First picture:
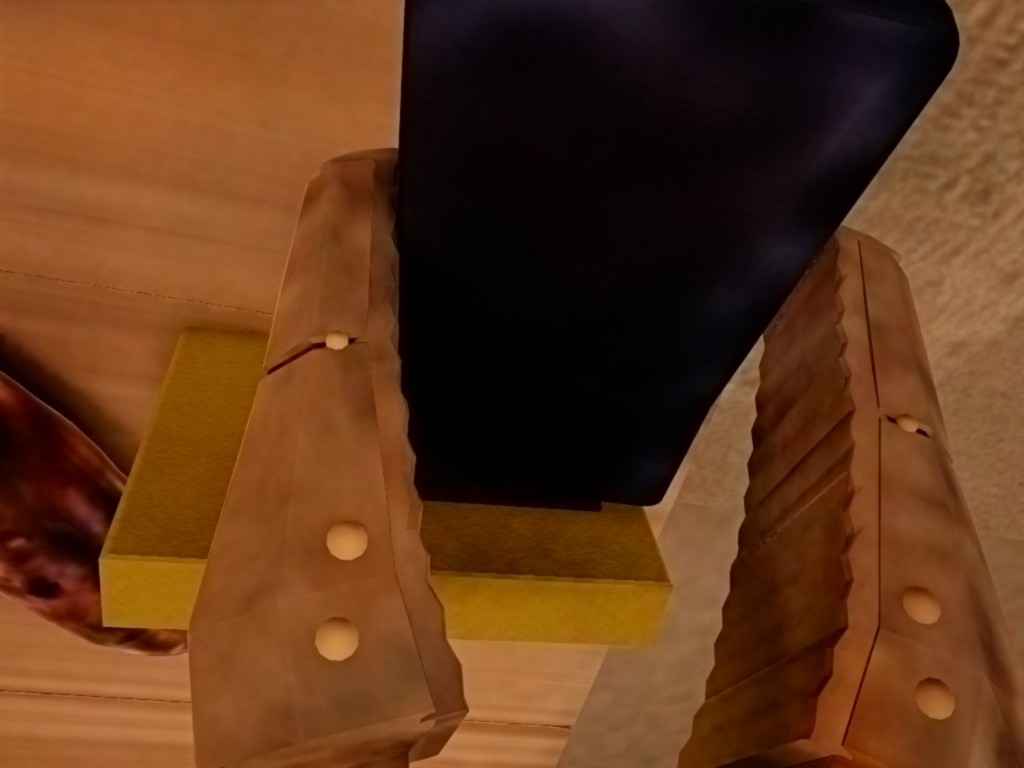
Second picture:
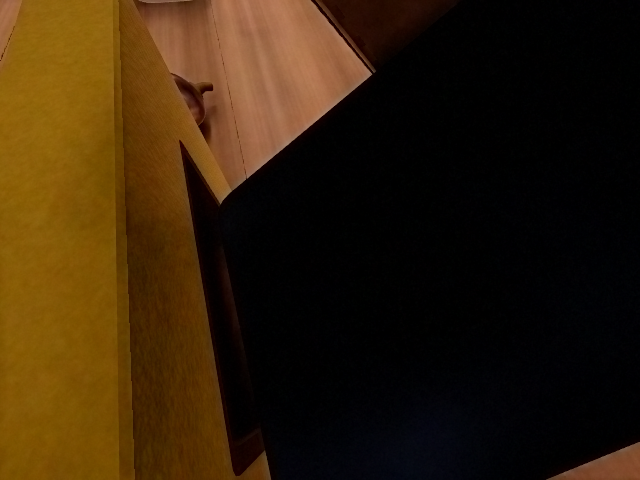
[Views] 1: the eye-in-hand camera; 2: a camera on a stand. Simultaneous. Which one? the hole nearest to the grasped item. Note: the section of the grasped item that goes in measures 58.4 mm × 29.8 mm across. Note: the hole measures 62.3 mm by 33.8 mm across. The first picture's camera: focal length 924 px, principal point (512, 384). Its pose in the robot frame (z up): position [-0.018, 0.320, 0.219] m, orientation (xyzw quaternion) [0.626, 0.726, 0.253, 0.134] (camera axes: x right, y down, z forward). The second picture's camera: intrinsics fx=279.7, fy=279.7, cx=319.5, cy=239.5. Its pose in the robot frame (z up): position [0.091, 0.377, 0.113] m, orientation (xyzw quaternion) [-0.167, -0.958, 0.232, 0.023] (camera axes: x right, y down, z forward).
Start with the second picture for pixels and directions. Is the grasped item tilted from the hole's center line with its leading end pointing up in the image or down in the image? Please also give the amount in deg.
down, 12 degrees
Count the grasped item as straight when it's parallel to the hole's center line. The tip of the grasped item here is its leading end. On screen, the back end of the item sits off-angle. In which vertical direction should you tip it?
Down
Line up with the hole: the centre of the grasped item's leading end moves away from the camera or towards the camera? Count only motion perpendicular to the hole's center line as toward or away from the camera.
away
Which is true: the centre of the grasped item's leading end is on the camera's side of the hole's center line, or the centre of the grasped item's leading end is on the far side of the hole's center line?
camera's side
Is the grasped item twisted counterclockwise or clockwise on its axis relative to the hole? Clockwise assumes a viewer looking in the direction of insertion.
clockwise
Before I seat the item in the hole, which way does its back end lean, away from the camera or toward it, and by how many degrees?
Toward the camera, by 24 degrees.
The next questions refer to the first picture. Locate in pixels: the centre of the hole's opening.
(445, 450)
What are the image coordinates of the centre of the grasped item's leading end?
(530, 435)
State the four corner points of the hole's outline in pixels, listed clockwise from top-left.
(312, 399), (562, 420), (587, 505), (303, 487)
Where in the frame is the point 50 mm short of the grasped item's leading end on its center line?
(573, 302)
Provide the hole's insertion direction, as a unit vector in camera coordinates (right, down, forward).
[-0.18, 0.84, 0.51]
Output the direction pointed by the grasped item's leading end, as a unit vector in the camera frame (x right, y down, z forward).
[-0.14, 0.52, 0.84]
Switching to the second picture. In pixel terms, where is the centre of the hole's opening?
(230, 288)
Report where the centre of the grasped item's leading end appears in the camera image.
(287, 337)
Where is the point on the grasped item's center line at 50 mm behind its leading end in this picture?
(530, 194)
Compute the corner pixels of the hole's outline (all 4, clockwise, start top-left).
(183, 151), (228, 222), (275, 420), (233, 449)
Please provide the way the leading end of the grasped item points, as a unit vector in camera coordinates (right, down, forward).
[-0.80, 0.54, 0.25]
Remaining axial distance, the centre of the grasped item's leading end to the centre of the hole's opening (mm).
10.9 mm
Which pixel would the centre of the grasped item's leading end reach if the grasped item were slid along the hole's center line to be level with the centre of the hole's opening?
(235, 356)
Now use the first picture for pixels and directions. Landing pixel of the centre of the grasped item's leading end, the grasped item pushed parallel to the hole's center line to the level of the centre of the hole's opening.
(520, 474)
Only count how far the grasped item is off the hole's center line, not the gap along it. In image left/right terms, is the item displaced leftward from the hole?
No
